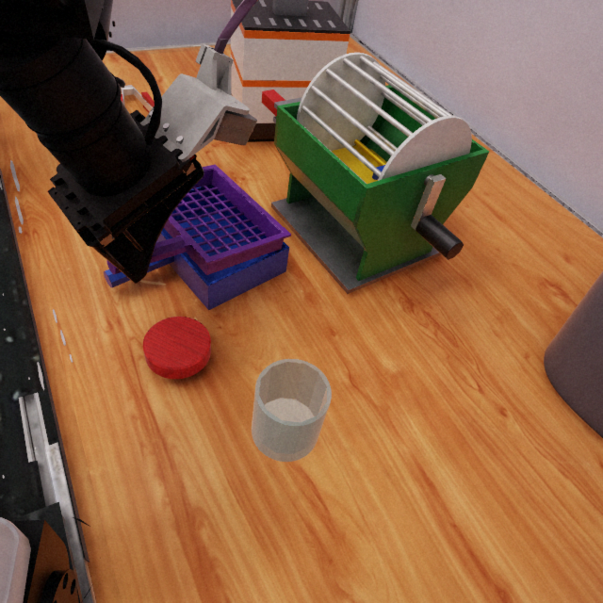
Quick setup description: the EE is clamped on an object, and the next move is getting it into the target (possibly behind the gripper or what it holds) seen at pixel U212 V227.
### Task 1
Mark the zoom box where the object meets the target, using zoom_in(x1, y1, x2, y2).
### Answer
zoom_in(110, 90, 400, 380)
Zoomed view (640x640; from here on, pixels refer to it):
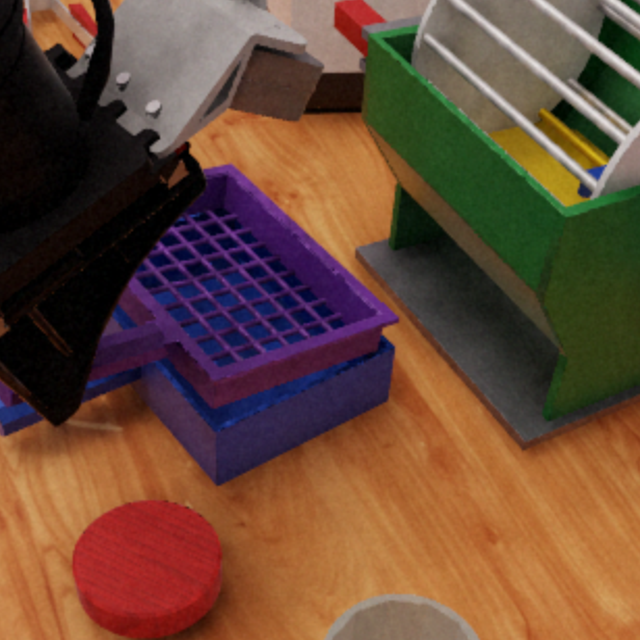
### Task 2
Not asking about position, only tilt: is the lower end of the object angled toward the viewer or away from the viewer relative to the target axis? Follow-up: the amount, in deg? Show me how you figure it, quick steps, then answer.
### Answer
If it were straight, the object would be seen about 50° from end-on
It's seen about 53° from end-on
Its upper end leans 53 - 50 = 3° away from the viewer, so its lower end points toward the viewer
So: 3 degrees toward
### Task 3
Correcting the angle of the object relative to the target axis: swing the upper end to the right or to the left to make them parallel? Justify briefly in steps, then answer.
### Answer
Lower end at [219, 296]
20 mm back along its center line: [223, 262]
If it were straight, that would be at [218, 263]
The difference has a component of 5.3 px to the right
At about 2.14 px/mm, that's 5.3 / 2.14 = 2.5 mm
Its upper end leans asin(2.5 / 20) = 7° that way, so its lower end points to the left
So: left
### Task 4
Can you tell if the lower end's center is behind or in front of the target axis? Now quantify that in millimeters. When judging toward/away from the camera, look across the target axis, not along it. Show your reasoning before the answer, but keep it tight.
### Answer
Lower end at [219, 296], target at [226, 302]
Gap along the axis ≈ 8.9 mm
Pushed straight in, it lands at [219, 310]
Its miss has a component of 7.5 px toward the viewer
Scale that way ≈ 1.33 px/mm
Offset = 7.5 / 1.33 = 5.6 mm
So: 5.6 mm in front
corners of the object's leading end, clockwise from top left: [61, 241], [224, 204], [377, 350], [212, 409]
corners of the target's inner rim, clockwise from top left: [68, 260], [234, 202], [388, 345], [217, 426]
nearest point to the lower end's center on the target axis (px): [226, 288]
